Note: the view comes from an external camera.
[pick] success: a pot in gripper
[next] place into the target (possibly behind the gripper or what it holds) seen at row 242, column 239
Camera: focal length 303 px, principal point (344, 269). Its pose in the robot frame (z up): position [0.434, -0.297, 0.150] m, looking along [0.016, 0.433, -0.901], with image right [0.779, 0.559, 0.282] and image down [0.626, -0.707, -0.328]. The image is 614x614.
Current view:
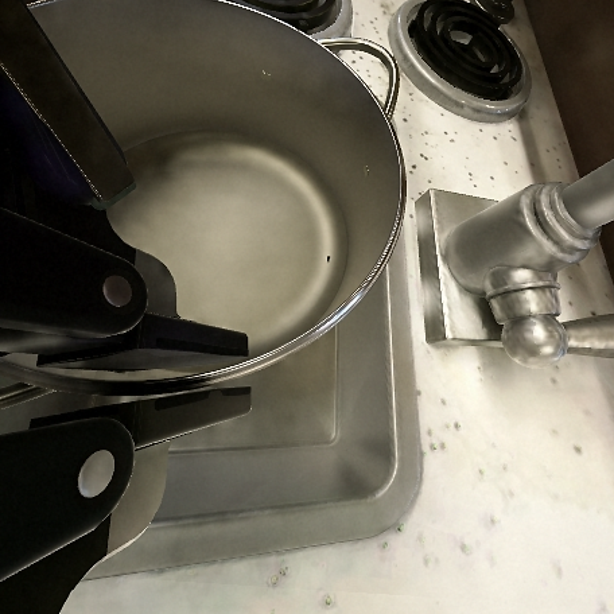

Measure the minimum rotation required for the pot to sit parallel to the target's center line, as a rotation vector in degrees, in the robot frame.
[-1, 4, 0]
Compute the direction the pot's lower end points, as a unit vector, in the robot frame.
[0.08, 0.01, -1.00]
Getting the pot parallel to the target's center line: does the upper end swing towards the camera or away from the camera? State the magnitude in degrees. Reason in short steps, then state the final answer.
Lower end at (220, 240)
50 mm back along its center line: (195, 166)
If it were straight, that would be at (206, 173)
The difference has a component of 6.8 px away from the camera
At about 2.76 px/mm, that's 6.8 / 2.76 = 2.5 mm
Its upper end leans asin(2.5 / 50) = 3° that way, so its lower end points towards the camera
=> Towards, 3°
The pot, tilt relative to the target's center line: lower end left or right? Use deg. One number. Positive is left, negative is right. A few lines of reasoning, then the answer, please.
Lower end at (220, 240)
50 mm back along its center line: (195, 166)
If it were straight, that would be at (206, 173)
The difference has a component of 10.8 px left
At about 3.54 px/mm, that's 10.8 / 3.54 = 3.1 mm
Its upper end leans asin(3.1 / 50) = 4° that way, so its lower end points right
=> -4
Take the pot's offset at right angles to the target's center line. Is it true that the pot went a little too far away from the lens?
No
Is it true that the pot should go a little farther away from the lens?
Yes
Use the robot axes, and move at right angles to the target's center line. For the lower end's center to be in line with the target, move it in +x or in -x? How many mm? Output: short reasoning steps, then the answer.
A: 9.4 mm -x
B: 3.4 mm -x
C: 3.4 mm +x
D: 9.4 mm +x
Move right ≈ 8.3 mm, along [0.65, 0.76, 0.00]
Move away from the camera ≈ 2.6 mm, along [-0.76, 0.65, 0.00]
x: 8.3 × 0.65 + 2.6 × -0.76 = 3.4 mm
=> C
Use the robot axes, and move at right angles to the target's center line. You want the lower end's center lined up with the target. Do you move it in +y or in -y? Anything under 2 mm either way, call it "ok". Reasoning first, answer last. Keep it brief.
Move right ≈ 8.3 mm, along [0.65, 0.76, 0.00]
Move away from the camera ≈ 2.6 mm, along [-0.76, 0.65, 0.00]
y: 8.3 × 0.76 + 2.6 × 0.65 = 8.0 mm
=> +y
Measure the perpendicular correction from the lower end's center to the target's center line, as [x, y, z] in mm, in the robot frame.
[3.5, 8.0, 0.0]
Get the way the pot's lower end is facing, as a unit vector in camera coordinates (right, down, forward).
[-0.21, 0.37, 0.91]
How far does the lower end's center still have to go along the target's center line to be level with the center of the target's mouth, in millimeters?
10.0 mm
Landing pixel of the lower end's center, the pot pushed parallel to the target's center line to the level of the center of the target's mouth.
(222, 248)
